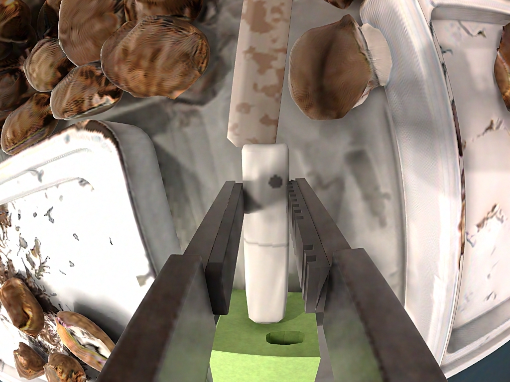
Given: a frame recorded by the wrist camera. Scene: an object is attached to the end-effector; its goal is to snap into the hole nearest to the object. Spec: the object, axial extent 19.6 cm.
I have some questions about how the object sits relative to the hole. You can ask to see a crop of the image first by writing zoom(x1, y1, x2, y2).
zoom(150, 170, 360, 380)
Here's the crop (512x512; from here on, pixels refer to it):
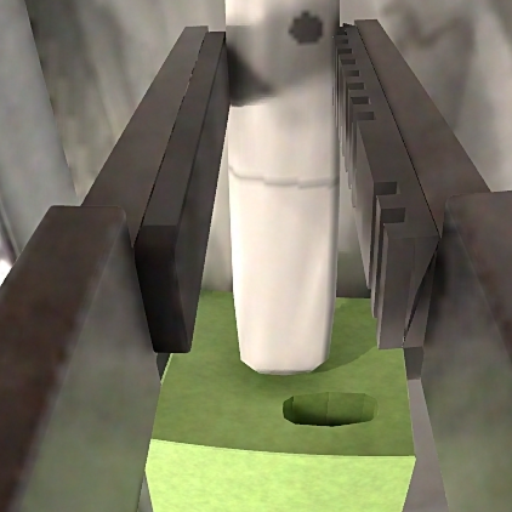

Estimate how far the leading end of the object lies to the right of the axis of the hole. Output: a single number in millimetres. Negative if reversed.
-10.8

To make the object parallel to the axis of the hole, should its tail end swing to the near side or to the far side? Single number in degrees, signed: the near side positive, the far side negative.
-12

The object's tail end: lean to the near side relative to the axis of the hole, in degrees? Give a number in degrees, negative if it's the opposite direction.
12

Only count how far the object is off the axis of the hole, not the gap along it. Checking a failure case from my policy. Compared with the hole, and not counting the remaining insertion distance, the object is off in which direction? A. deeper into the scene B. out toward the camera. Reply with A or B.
A

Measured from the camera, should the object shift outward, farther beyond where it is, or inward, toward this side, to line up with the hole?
Inward

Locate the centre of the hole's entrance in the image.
[330, 408]

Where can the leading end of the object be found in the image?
[284, 367]

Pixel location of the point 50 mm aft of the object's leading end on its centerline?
[286, 201]

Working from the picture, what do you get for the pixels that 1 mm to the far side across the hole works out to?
3.2

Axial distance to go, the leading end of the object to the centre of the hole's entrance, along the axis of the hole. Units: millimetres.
3.0 mm

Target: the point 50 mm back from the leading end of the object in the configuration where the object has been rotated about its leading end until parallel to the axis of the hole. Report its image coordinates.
[289, 172]

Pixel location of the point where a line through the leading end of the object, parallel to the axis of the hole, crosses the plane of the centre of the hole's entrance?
[284, 376]
